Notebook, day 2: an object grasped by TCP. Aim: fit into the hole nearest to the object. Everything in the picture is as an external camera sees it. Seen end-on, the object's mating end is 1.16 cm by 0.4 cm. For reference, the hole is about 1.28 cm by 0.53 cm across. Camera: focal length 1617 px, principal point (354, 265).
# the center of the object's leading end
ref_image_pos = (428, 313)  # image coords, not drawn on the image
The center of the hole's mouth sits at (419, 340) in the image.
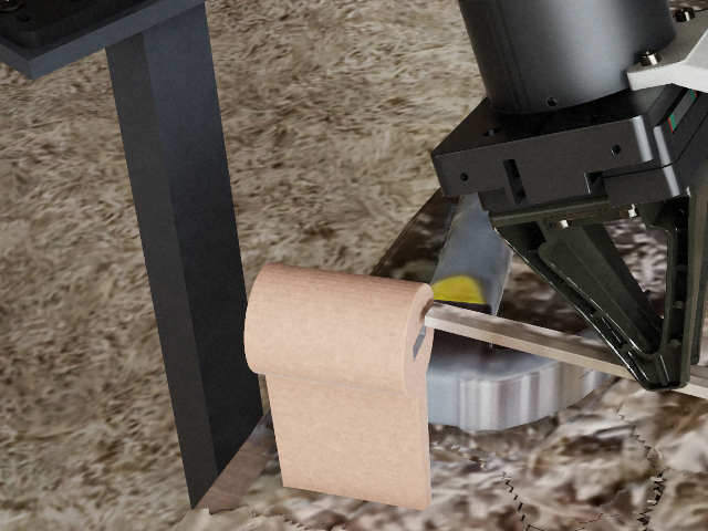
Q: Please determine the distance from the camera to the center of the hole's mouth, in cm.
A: 53.4 cm
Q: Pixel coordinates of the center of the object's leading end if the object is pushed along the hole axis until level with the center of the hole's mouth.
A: (421, 312)
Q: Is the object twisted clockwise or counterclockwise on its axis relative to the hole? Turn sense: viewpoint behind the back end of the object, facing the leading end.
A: clockwise
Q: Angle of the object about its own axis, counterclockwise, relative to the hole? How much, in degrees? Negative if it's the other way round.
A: -12
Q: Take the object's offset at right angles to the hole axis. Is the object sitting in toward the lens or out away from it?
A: in
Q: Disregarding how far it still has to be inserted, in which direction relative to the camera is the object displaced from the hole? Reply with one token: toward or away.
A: toward
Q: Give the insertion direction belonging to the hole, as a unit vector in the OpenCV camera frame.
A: [-0.95, -0.13, 0.29]
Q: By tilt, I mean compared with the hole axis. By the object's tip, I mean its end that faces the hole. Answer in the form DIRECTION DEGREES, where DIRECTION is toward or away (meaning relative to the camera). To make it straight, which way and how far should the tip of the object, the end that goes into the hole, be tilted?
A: toward 3
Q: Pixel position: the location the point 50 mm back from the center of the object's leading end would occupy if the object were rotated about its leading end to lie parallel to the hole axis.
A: (579, 334)
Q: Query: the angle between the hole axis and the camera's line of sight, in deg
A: 76°
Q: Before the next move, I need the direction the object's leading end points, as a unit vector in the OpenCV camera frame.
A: [-0.91, -0.22, 0.34]
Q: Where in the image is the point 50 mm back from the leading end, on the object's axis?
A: (574, 349)
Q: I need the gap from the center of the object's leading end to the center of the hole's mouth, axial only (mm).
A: 2 mm
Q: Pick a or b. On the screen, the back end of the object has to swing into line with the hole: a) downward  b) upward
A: b
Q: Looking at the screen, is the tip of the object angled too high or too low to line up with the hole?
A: Too high
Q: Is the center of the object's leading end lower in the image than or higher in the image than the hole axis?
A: higher
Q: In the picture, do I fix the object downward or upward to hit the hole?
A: Fix it downward in the picture.
